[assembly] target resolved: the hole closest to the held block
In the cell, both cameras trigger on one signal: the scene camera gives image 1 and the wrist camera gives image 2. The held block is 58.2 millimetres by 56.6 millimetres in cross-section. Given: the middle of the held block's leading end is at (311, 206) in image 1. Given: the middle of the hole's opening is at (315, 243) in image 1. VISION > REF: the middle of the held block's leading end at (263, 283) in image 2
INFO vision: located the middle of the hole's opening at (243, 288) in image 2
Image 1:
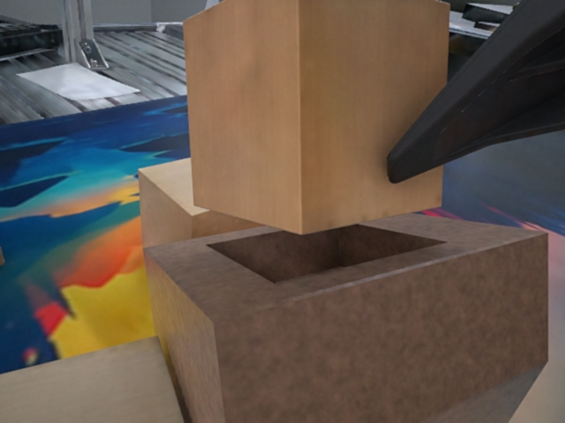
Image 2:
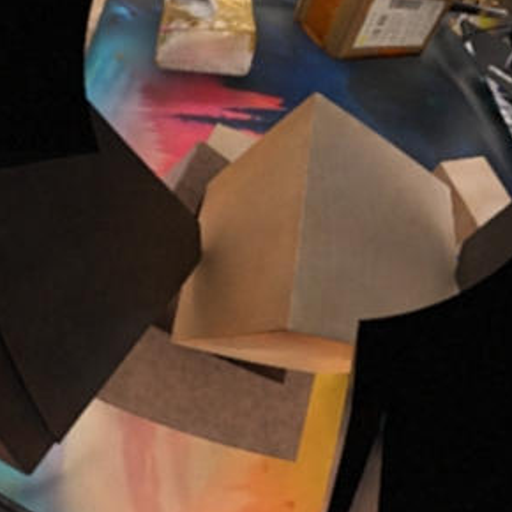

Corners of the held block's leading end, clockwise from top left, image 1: (193, 206), (318, 190), (442, 207), (301, 235)
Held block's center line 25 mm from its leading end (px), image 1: (311, 128)
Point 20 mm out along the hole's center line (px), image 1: (310, 183)
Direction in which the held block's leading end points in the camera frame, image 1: [0.02, 0.98, 0.18]
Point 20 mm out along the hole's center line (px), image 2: (276, 278)
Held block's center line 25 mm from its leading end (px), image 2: (308, 268)
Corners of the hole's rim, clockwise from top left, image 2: (206, 188), (312, 262), (283, 385), (147, 323)
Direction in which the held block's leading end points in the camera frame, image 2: [-0.60, 0.34, 0.72]
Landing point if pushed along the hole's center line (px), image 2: (243, 289)
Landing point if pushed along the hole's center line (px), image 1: (315, 243)

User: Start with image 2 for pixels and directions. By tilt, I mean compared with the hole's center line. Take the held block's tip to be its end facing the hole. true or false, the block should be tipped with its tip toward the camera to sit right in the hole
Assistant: true

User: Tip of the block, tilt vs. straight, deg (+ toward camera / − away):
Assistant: -4°

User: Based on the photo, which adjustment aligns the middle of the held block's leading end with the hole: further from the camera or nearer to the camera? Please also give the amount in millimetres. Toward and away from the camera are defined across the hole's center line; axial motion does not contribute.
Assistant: Nearer, 0.1 mm

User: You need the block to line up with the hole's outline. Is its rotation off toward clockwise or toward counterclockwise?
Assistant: It's off toward counterclockwise.

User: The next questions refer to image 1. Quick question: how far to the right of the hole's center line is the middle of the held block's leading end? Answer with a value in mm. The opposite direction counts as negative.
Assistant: 0.0
